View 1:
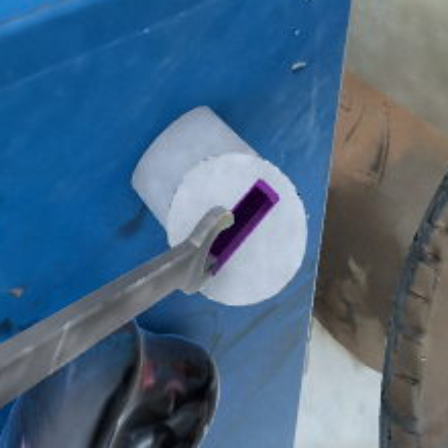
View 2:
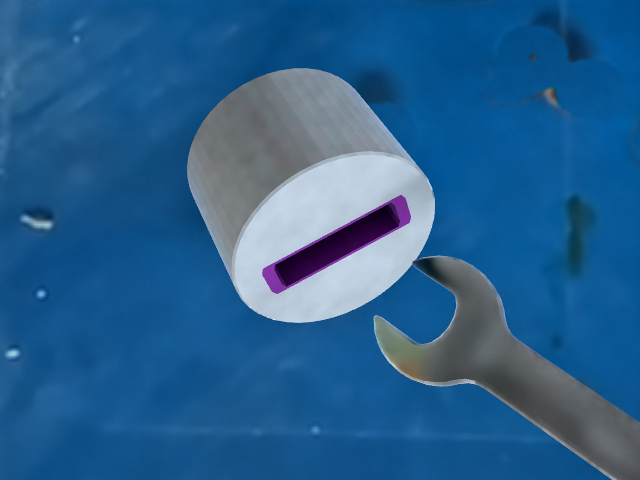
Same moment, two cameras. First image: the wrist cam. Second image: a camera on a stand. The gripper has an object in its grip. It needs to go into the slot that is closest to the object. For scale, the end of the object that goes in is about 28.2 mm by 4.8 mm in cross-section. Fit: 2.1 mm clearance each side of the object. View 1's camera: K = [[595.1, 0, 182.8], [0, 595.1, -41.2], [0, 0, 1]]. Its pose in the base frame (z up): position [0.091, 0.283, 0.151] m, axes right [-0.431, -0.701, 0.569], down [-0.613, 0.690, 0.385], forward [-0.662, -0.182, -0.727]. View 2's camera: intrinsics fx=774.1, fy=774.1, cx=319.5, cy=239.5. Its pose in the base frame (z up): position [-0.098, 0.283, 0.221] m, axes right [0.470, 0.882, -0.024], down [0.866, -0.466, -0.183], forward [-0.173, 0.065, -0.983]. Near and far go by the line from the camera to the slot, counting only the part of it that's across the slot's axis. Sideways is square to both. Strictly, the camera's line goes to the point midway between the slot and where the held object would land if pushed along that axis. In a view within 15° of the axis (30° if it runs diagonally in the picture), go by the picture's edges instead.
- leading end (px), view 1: (220, 239)
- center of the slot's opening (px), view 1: (236, 226)
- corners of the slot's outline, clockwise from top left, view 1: (256, 184), (274, 202), (215, 270), (198, 251)
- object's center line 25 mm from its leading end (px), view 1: (186, 260)
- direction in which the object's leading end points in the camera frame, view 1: [0.47, 0.15, 0.87]
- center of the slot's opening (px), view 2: (338, 245)
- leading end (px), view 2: (395, 290)
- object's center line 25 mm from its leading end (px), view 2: (487, 354)
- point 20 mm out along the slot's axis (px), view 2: (374, 303)
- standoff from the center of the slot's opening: 17.7 mm
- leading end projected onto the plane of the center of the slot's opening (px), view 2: (362, 240)
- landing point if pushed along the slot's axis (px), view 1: (220, 233)
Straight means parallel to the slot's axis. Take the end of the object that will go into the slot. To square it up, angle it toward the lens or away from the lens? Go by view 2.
Away from the lens
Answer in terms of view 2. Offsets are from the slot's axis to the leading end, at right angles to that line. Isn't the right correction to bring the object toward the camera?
Yes
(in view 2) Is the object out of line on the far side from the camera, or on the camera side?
On the far side from the camera, 3.3 mm.
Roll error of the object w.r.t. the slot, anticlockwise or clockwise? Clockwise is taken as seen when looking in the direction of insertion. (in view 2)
anticlockwise
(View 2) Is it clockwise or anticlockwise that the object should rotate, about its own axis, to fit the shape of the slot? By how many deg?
clockwise, 18°
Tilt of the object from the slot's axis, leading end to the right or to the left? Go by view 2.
left
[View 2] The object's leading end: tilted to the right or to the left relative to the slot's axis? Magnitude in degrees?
left, 21°
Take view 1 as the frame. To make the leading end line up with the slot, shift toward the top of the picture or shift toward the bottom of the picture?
up
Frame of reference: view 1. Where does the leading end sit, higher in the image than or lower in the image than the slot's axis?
lower
